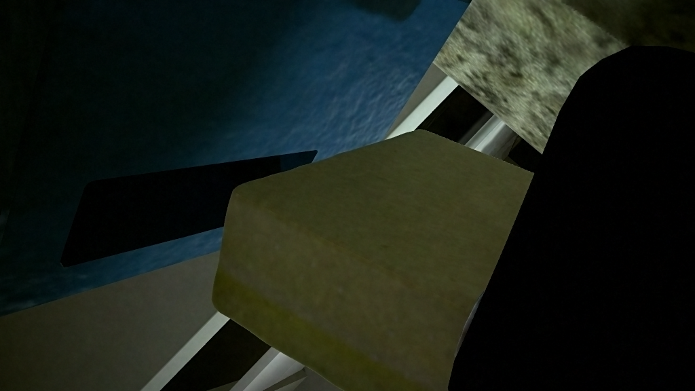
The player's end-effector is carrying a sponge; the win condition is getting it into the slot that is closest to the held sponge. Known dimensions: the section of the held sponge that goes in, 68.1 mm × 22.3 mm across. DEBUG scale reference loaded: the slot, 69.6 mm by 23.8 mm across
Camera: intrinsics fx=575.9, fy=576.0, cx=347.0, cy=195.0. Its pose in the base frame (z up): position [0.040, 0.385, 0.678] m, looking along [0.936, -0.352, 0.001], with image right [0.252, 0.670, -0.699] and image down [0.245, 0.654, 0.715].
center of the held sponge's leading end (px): (331, 198)
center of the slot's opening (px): (209, 200)
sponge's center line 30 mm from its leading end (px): (469, 266)
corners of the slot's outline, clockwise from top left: (86, 181), (319, 149), (283, 211), (56, 270)
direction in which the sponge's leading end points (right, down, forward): [-0.83, -0.40, 0.40]
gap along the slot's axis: 28 mm
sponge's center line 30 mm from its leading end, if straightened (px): (441, 307)
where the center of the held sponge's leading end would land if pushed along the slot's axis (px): (244, 112)

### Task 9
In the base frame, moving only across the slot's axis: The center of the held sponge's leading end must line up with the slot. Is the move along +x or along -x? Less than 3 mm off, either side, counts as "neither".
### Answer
+x

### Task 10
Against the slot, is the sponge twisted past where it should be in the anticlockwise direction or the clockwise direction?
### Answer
anticlockwise

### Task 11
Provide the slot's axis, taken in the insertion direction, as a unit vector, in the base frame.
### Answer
[0.00, -1.00, 0.00]

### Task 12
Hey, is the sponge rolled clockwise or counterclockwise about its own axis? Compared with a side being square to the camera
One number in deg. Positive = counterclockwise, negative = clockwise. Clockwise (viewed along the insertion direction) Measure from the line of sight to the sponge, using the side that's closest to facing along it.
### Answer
26

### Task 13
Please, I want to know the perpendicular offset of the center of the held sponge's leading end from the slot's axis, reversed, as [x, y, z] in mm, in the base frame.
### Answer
[15.3, 0.0, 21.3]

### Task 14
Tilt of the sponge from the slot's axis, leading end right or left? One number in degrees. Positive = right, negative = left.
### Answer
-16

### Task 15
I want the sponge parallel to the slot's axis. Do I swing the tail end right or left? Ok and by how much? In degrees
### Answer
left, 16 deg

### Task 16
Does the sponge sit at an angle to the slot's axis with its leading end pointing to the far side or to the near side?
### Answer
far side

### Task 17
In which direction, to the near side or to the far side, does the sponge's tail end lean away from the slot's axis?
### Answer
near side

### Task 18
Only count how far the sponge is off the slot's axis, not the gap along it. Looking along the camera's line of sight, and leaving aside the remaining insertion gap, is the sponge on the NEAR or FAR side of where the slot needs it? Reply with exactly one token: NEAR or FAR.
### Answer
NEAR

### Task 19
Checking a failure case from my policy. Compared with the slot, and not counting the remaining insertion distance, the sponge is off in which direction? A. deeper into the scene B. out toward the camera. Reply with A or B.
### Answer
B

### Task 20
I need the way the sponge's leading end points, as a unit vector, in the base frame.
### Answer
[0.06, -0.95, 0.29]
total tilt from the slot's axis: 17 deg
